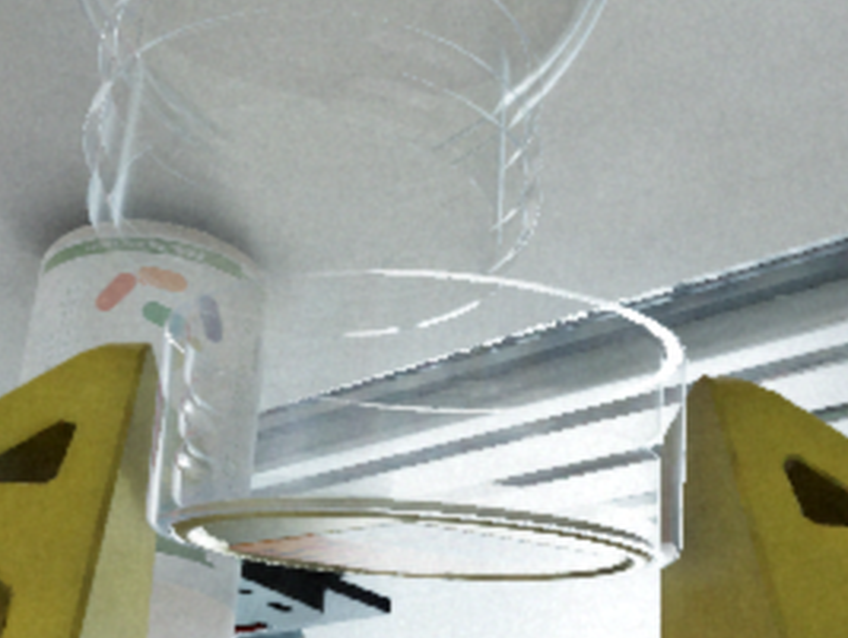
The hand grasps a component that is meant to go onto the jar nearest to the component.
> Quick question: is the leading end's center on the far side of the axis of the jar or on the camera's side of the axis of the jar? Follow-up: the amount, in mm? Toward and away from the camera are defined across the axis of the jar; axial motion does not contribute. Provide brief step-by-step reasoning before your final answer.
Leading end at (422, 352), jar at (306, 237)
Gap along the axis ≈ 7.9 mm
Pushed straight on, it lands at (428, 262)
Its miss has a component of 14.3 px away from the camera
Scale that way ≈ 6.64 px/mm
Offset = 14.3 / 6.64 = 2.2 mm
Answer: far side, 2.2 mm
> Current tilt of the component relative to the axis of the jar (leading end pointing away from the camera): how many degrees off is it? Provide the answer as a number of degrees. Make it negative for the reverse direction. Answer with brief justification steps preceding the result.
Leading end at (422, 352)
10 mm back along its center line: (414, 483)
If it were straight, that would be at (415, 476)
The difference has a component of 9.5 px away from the camera
At about 4.98 px/mm, that's 9.5 / 4.98 = 1.9 mm
Its back end leans asin(1.9 / 10) = 11° that way, so its leading end points towards the camera
Answer: -11
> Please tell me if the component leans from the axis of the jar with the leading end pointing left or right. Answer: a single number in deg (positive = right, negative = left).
-1
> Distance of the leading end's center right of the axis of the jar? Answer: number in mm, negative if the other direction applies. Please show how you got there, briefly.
Leading end at (422, 352), jar at (306, 237)
Gap along the axis ≈ 7.9 mm
Pushed straight on, it lands at (428, 262)
Its miss has a component of 123.6 px right
Scale that way ≈ 12.99 px/mm
Offset = 123.6 / 12.99 = 9.5 mm
Answer: 9.5
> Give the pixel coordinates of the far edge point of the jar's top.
(306, 337)
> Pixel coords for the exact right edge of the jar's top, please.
(524, 256)
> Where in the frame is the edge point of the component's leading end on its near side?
(444, 270)
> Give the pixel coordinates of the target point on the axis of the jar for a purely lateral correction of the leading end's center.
(296, 329)
